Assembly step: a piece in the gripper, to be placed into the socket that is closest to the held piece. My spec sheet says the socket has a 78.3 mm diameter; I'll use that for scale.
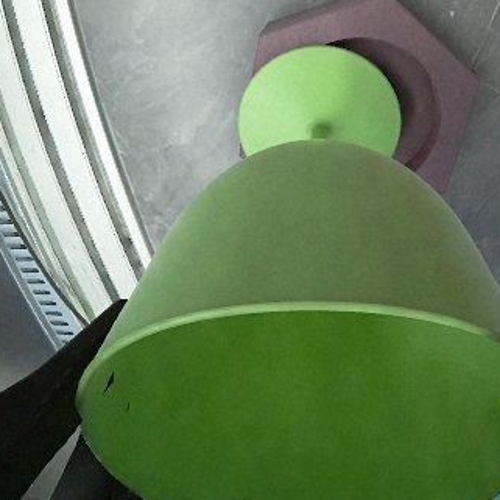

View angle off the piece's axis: 21°
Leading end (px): x=319, y=125
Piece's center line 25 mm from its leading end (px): x=319, y=147
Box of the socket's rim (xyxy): [274, 37, 441, 194]
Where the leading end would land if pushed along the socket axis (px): x=319, y=123
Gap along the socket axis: 2.4 mm
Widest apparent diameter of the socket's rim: 168 px
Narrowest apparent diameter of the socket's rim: 155 px
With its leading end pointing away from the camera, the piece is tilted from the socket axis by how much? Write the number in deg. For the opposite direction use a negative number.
1
